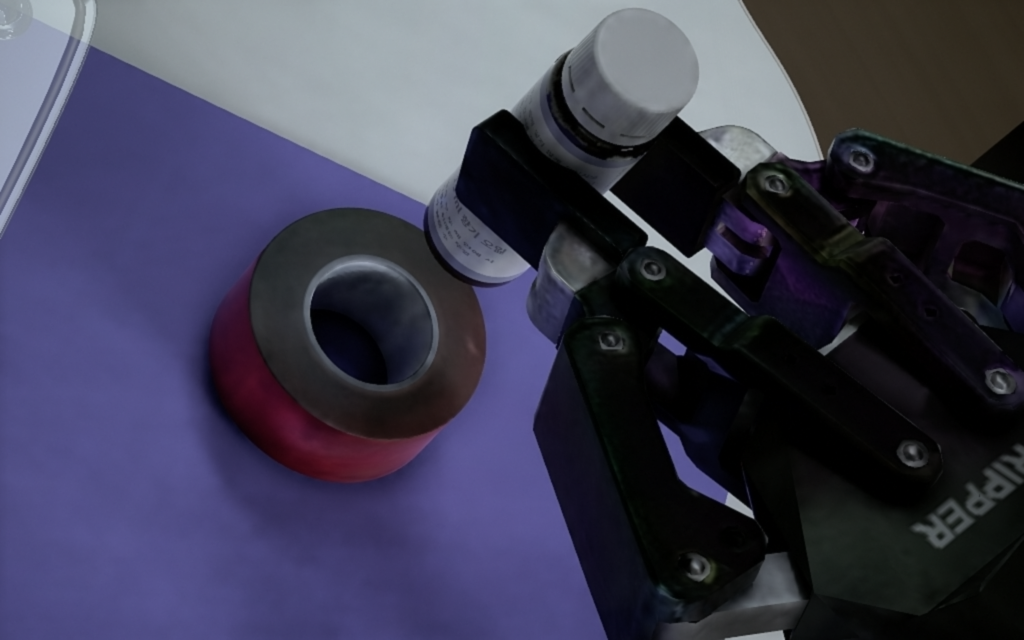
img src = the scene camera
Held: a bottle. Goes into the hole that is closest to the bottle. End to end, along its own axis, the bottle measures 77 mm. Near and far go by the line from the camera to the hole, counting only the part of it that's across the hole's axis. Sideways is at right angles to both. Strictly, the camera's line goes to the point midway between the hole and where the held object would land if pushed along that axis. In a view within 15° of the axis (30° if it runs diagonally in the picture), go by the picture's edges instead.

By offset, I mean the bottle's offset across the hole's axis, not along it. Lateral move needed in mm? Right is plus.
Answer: -3 mm
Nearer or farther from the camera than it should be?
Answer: farther
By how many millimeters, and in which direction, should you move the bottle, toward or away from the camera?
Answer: 10 mm toward the camera
